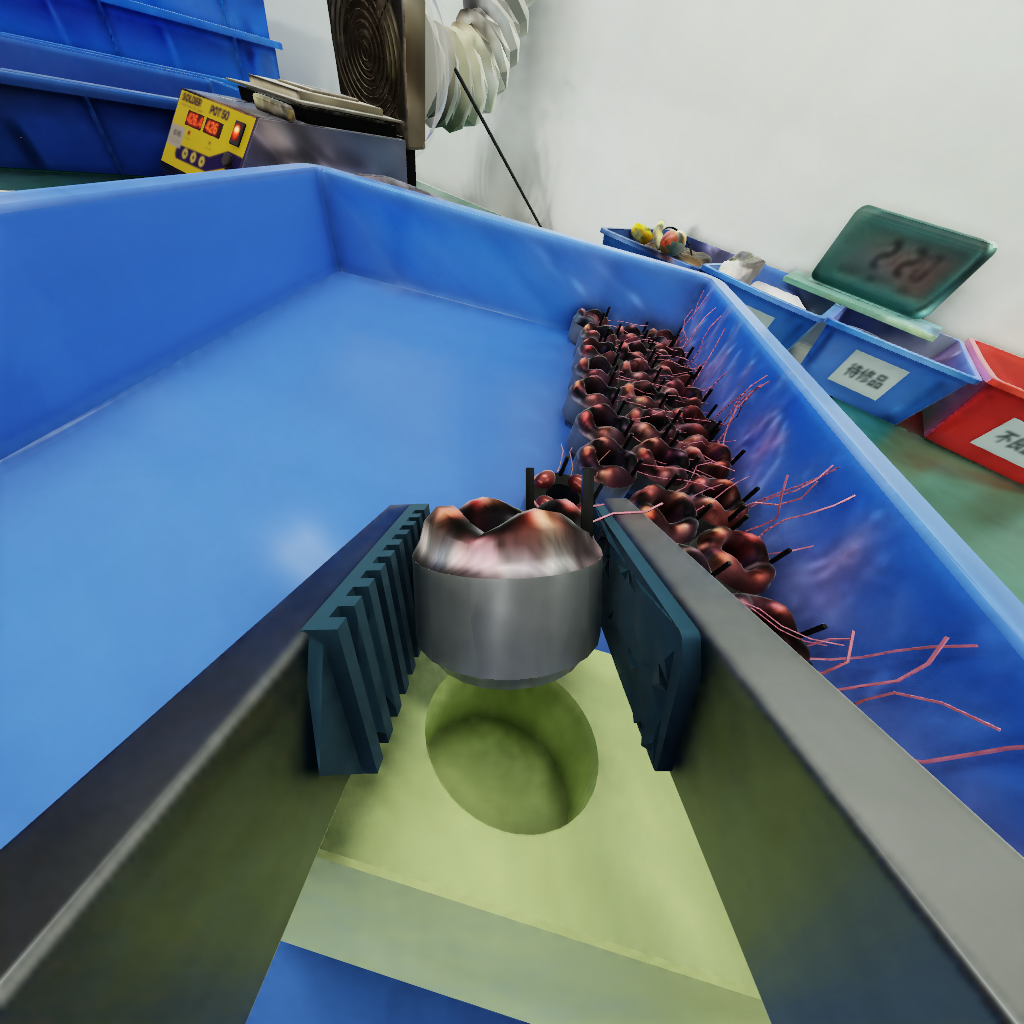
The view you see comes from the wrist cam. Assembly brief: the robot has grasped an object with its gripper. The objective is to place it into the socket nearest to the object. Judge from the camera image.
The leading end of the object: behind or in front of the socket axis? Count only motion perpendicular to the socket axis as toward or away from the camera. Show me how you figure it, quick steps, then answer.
Leading end at (508, 640), socket at (513, 725)
Gap along the axis ≈ 19.3 mm
Pushed straight in, it lands at (487, 710)
Its miss has a component of 3.2 px away from the viewer
Scale that way ≈ 4.02 px/mm
Offset = 3.2 / 4.02 = 0.8 mm
Final answer: Behind
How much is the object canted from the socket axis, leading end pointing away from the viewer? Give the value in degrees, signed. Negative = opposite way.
-6
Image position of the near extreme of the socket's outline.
(486, 824)
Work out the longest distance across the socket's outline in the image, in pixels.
191 px
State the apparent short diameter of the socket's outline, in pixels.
156 px
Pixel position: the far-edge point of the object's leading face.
(524, 608)
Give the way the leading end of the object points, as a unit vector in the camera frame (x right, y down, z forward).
[0.01, 0.99, 0.14]
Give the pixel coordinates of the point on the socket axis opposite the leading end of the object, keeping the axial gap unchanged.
(538, 654)
